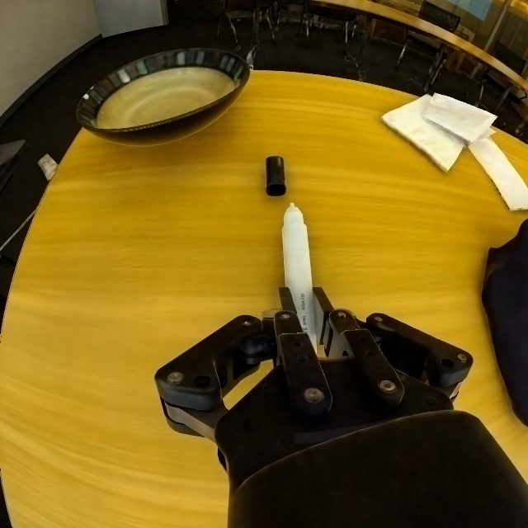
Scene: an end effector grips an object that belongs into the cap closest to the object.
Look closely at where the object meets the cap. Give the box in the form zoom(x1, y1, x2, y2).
zoom(220, 130, 340, 250)
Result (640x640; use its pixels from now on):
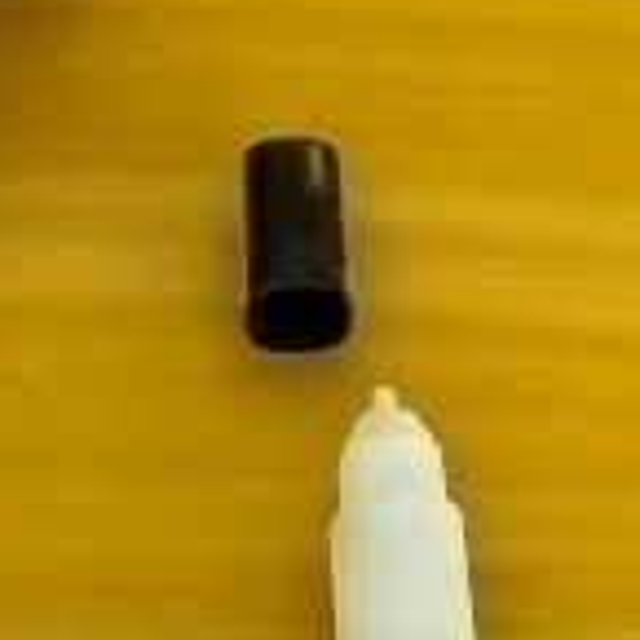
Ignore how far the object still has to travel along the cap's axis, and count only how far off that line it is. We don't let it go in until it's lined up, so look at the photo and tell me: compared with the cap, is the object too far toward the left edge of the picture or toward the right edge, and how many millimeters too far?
Toward the right edge, 12.3 mm
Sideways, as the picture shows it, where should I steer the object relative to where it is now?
Further left
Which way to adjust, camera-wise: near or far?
Far.
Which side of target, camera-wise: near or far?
Near.
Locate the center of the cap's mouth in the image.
(298, 319)
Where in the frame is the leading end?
(382, 389)
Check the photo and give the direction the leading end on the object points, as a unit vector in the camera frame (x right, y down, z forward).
[-0.02, -0.90, 0.43]
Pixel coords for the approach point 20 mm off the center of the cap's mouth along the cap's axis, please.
(302, 416)
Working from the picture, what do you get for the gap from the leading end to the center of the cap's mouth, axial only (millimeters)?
22.2 mm
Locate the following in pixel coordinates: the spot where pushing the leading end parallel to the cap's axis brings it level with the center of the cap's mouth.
(372, 279)
